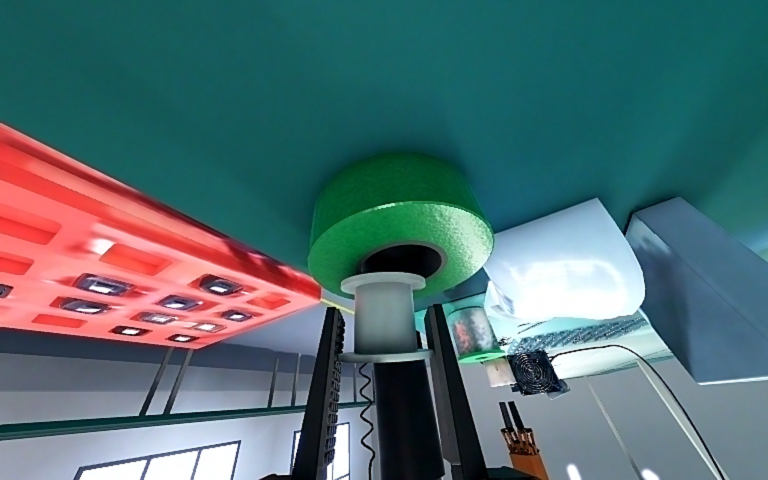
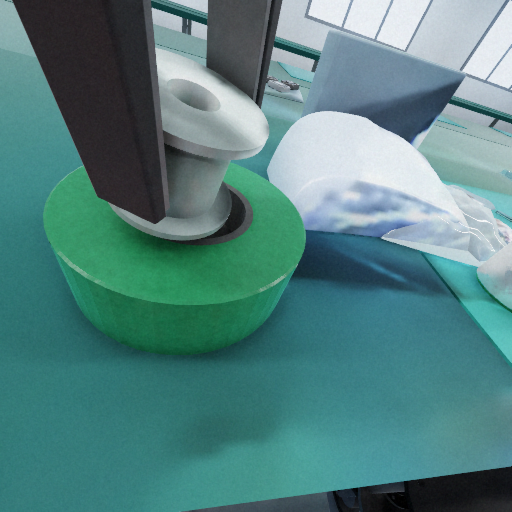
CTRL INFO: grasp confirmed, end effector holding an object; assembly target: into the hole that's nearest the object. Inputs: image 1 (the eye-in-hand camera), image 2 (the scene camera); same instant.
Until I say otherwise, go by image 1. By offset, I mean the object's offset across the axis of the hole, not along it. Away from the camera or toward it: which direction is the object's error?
Toward the camera.
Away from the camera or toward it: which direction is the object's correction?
Away from the camera.
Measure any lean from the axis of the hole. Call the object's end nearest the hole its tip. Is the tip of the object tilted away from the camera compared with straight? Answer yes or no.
no
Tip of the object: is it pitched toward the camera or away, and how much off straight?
Toward, 13°
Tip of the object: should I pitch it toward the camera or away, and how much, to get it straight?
Away, 13°
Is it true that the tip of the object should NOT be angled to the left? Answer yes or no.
no
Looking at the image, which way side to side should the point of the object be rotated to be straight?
Left
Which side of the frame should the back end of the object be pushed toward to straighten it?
Right
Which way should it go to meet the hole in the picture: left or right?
Right
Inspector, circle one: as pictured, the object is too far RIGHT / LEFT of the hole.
Left
